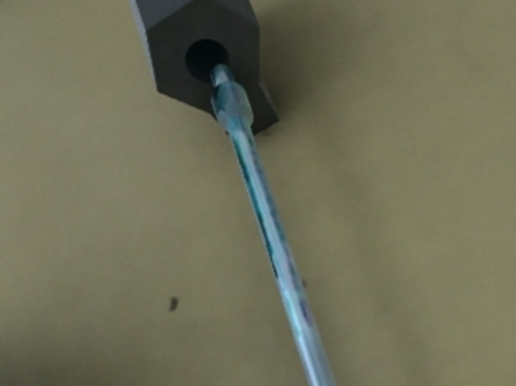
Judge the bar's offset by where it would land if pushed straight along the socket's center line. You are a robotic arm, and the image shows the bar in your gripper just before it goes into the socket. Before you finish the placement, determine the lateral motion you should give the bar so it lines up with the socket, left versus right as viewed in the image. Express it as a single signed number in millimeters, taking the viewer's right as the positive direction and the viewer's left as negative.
-2.5 mm
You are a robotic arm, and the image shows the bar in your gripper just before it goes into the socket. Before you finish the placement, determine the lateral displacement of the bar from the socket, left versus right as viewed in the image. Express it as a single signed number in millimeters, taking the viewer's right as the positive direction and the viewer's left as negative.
+2.5 mm
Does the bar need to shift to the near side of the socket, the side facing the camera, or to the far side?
near
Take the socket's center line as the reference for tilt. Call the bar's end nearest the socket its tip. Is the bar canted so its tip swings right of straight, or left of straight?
Right
